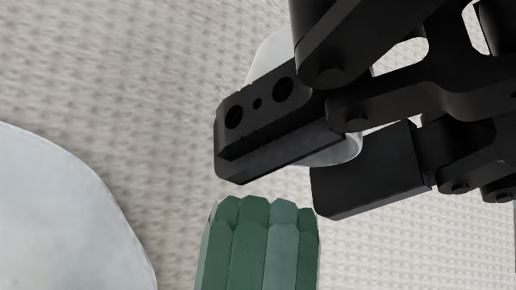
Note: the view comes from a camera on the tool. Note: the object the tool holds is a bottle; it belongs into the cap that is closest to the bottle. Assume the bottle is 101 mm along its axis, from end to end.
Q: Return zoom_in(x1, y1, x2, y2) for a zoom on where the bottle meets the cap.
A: zoom_in(160, 40, 410, 290)
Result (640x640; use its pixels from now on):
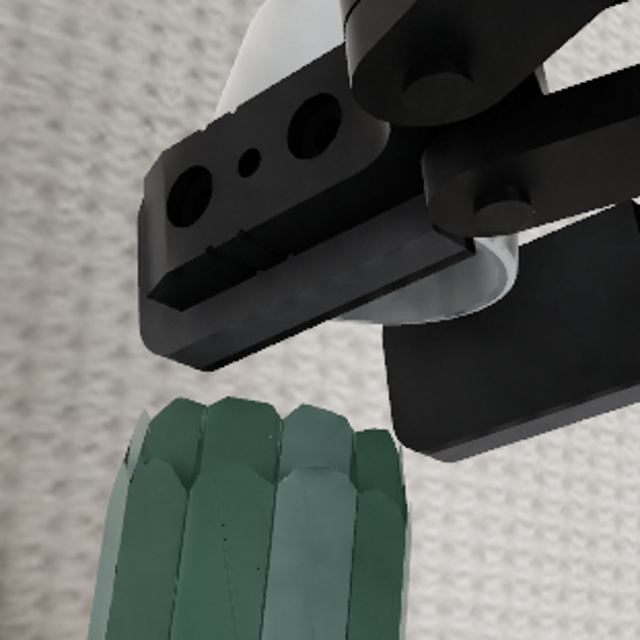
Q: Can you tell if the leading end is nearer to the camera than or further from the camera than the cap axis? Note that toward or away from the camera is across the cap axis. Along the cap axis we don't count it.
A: nearer
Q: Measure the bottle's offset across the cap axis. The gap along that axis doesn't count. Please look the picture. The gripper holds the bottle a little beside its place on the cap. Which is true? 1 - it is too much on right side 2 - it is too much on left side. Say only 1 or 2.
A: 2
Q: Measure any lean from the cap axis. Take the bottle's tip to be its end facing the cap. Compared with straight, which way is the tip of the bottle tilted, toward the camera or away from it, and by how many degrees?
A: Away from the camera, 2°
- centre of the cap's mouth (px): x=350, y=270
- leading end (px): x=270, y=435
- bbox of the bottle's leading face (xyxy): [136, 392, 403, 471]
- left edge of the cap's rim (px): x=206, y=257
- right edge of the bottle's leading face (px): x=405, y=449
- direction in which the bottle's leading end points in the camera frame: [0.11, -0.92, 0.38]
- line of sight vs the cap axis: 69°
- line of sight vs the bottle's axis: 75°
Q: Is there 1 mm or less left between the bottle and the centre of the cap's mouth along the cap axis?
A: no
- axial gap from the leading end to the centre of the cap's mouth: 21.3 mm
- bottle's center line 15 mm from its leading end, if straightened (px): x=255, y=571
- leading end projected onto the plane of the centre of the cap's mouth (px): x=288, y=258
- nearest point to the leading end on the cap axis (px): x=335, y=446
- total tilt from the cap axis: 2°
